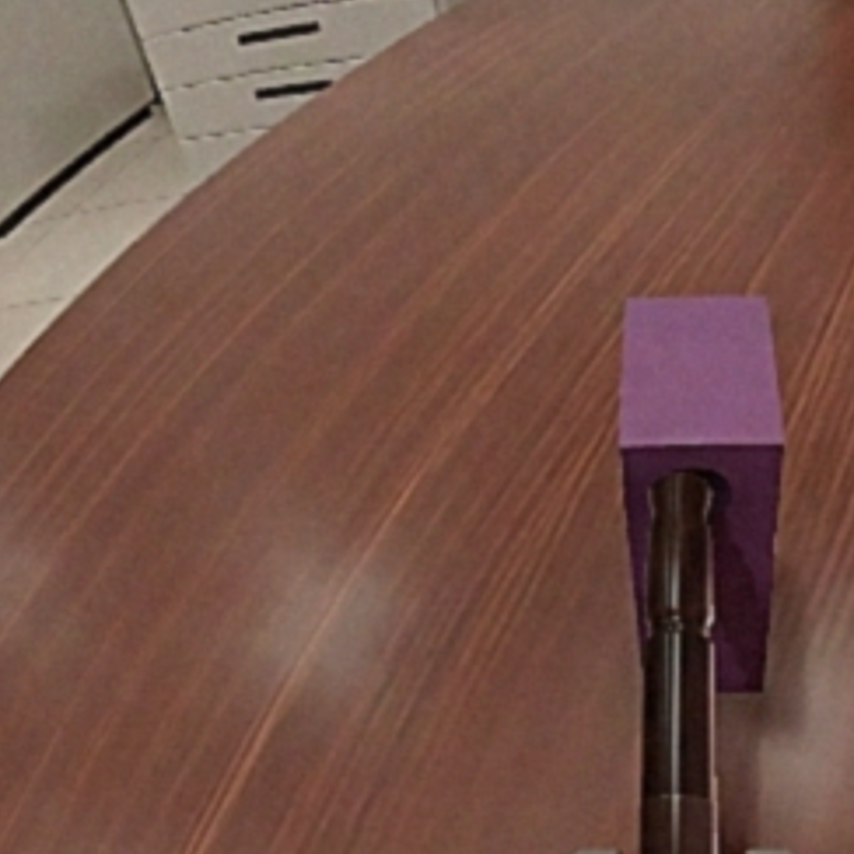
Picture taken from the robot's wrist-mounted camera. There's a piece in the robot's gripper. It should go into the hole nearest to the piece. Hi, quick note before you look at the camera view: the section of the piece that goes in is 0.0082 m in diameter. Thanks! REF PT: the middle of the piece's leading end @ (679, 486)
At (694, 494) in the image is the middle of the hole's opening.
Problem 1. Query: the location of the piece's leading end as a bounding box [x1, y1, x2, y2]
[647, 469, 711, 502]
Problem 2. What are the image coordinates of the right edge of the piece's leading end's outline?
(711, 486)
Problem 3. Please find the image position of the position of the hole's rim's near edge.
(694, 467)
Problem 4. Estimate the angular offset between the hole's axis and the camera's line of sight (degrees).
44 deg
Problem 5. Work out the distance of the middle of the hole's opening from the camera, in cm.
14.0 cm
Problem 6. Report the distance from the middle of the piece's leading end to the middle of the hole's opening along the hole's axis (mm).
1.6 mm
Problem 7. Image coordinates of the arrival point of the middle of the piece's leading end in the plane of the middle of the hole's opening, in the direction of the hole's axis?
(679, 478)
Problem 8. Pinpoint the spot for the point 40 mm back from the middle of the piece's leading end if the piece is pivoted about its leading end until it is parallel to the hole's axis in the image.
(683, 736)
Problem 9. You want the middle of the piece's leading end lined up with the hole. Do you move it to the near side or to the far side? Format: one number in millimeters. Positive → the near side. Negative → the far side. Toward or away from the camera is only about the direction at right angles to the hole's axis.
-3.1
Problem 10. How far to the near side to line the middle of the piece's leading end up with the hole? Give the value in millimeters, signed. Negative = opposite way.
-3.1
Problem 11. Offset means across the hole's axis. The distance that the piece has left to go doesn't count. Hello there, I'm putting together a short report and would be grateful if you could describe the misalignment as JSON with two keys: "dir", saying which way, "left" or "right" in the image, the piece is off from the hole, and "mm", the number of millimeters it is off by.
{"dir": "left", "mm": 1.9}
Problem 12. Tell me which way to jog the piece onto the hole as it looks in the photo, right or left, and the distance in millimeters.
Right, 1.9 millimeters
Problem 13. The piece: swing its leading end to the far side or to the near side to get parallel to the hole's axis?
far side
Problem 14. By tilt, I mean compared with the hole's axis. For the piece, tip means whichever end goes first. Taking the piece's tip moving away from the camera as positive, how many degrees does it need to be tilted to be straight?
13°
